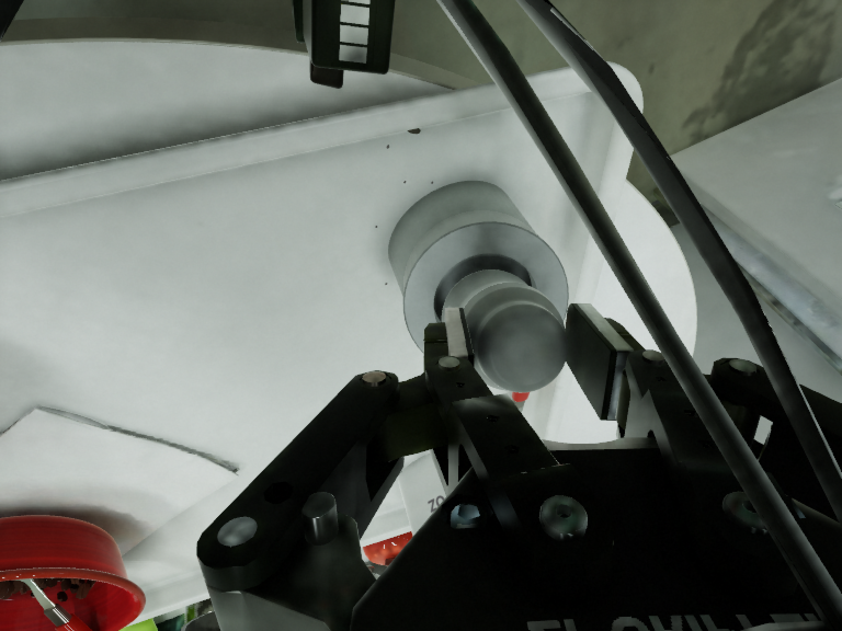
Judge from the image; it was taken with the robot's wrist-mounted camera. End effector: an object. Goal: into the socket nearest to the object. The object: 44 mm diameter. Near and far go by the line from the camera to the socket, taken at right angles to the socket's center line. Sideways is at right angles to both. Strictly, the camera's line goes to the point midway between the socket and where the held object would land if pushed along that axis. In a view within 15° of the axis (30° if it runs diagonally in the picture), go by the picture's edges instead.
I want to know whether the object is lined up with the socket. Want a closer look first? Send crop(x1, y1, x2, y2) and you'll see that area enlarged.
crop(310, 180, 610, 480)
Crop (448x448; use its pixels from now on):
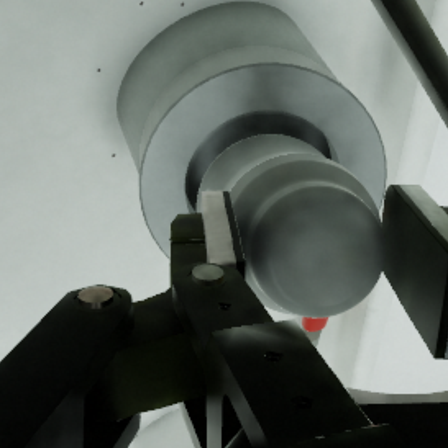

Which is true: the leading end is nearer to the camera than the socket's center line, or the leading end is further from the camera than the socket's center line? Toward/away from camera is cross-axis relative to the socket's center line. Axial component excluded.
further

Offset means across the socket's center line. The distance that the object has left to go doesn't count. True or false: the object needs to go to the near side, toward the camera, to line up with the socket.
True

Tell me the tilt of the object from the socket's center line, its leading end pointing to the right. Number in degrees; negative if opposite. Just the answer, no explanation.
-5

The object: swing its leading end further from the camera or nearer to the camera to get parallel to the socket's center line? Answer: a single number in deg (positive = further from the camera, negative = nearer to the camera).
-14

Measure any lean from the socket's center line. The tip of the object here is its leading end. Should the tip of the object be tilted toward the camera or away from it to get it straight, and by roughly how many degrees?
Toward the camera, 14°

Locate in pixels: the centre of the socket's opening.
[263, 186]

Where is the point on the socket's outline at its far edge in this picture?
[289, 251]

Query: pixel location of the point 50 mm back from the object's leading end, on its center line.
[302, 237]

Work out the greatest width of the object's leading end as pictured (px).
147 px

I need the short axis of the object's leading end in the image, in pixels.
142 px

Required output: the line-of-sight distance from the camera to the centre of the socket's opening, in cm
22.9 cm

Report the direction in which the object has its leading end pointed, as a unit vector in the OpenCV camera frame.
[-0.02, -0.14, 0.99]

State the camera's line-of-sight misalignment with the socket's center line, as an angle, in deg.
23°

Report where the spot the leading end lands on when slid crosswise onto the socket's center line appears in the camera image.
[266, 195]

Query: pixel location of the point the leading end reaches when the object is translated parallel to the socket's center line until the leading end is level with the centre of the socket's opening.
[265, 198]

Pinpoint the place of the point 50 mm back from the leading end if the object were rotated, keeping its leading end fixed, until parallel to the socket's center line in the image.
[302, 287]

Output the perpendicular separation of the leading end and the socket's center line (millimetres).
4 mm
